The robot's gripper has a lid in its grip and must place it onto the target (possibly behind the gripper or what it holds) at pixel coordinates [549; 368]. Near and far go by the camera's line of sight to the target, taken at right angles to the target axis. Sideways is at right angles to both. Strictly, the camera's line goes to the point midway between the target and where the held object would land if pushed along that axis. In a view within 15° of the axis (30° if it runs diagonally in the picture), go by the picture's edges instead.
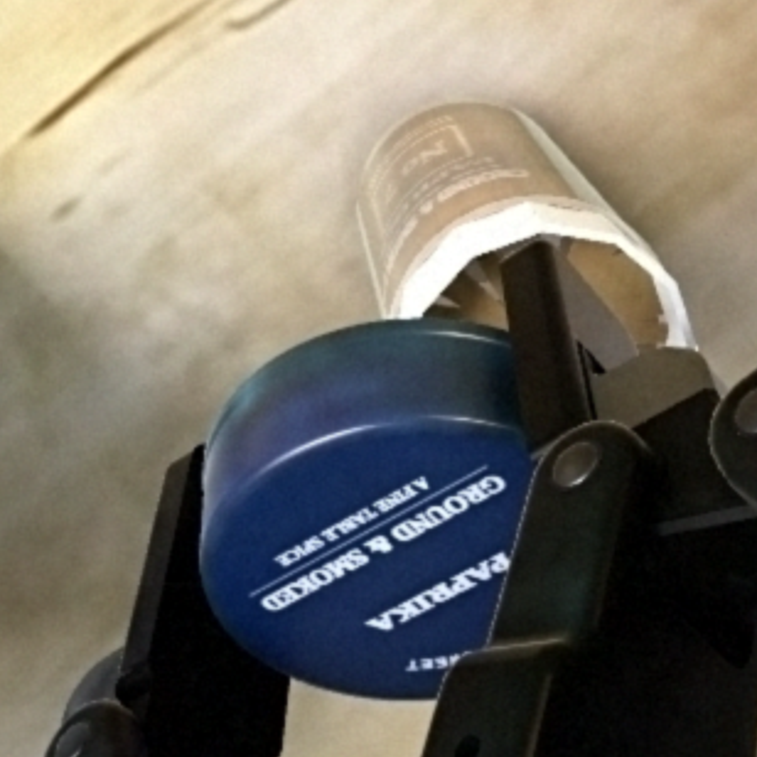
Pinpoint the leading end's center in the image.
(412, 472)

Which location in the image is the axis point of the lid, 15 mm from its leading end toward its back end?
(418, 569)

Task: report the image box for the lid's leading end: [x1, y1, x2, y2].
[204, 316, 620, 603]

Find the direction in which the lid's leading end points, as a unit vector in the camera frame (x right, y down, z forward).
[-0.03, -0.60, 0.80]

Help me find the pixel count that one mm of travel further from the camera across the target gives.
6.1

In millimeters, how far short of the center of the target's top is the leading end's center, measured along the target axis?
38.7 mm

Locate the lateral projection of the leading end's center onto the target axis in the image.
(608, 475)

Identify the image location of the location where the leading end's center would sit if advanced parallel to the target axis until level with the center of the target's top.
(386, 364)

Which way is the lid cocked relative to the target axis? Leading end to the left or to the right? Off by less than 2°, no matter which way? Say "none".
Right

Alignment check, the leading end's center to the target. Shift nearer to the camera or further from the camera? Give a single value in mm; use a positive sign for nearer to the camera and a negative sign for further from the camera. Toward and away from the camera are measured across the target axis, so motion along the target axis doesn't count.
-10.2

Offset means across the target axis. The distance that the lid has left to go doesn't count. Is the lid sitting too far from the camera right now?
No

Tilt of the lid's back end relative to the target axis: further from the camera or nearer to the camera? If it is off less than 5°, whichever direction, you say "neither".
Further

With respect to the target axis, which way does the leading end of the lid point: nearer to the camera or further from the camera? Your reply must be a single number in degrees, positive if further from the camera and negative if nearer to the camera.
-21
